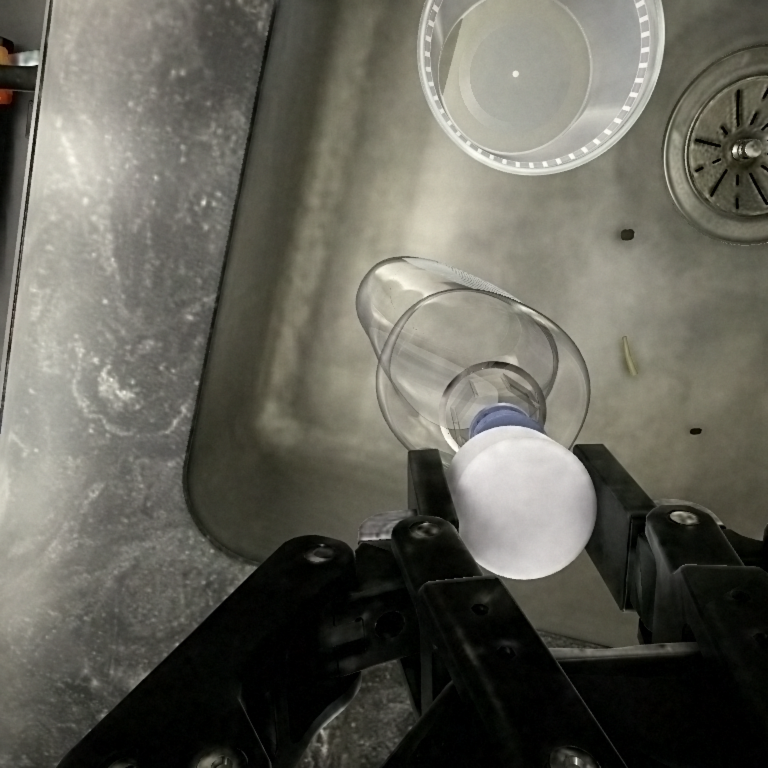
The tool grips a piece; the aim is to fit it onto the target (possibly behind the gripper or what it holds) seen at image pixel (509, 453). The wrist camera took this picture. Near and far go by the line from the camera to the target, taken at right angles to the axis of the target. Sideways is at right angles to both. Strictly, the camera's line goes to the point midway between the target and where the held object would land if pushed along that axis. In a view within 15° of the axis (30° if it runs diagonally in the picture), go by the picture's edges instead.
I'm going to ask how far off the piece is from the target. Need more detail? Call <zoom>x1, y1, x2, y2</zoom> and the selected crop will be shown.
<zoom>390, 380, 610, 600</zoom>
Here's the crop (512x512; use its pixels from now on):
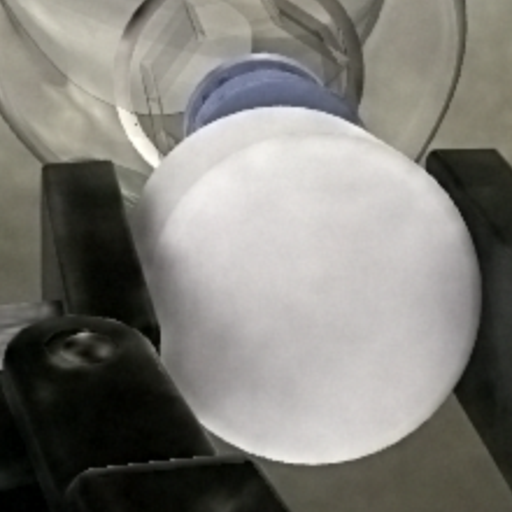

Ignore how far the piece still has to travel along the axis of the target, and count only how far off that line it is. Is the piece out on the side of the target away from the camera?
Yes

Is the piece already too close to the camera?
No

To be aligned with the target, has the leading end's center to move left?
No

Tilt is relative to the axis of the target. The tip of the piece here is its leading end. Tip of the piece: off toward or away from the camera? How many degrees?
Away, 9°

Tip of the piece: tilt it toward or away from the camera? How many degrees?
Toward, 9°

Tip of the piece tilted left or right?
Left

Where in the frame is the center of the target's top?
(278, 170)

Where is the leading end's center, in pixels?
(278, 260)

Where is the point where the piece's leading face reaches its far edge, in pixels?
(338, 399)

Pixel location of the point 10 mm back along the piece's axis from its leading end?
(299, 283)

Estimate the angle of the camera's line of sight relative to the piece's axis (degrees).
17°

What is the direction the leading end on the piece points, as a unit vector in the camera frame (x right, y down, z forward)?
[-0.03, -0.07, 1.00]

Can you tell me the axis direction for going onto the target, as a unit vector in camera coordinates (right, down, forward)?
[0.02, -0.25, 0.97]

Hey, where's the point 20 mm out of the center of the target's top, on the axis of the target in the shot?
(310, 243)

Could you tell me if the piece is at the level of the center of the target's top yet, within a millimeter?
No

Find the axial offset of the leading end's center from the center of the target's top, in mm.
10.4 mm

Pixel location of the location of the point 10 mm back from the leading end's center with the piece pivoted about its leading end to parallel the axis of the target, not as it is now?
(293, 301)

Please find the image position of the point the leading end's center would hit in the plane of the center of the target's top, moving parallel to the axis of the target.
(263, 221)

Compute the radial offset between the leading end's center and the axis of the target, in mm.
6.1 mm
